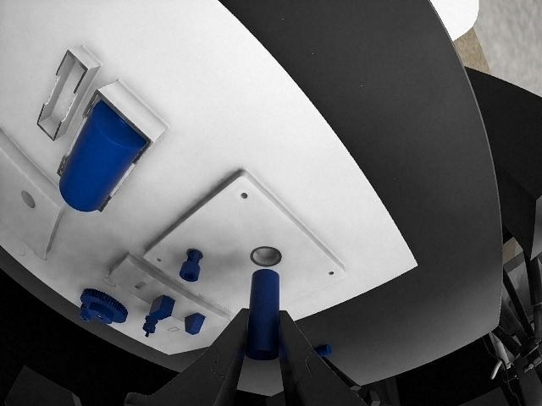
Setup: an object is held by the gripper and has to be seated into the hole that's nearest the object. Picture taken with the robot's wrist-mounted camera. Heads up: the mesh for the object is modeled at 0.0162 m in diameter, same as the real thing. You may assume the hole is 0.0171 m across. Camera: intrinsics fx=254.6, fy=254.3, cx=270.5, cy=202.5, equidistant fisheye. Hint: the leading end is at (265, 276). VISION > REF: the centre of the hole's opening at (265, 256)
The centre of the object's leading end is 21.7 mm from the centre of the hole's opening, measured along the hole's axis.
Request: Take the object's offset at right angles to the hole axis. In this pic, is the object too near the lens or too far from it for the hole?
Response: Too near
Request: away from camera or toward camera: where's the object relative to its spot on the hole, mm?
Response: toward camera, 7.4 mm
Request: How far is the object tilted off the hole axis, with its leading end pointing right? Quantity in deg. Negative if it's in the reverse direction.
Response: 0
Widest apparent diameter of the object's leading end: 28 px
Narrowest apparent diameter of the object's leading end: 16 px
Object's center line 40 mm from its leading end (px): (262, 339)
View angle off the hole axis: 49 degrees
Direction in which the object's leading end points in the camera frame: [0.03, -0.61, 0.79]
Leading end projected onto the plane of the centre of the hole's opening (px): (266, 249)
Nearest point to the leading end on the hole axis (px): (264, 283)
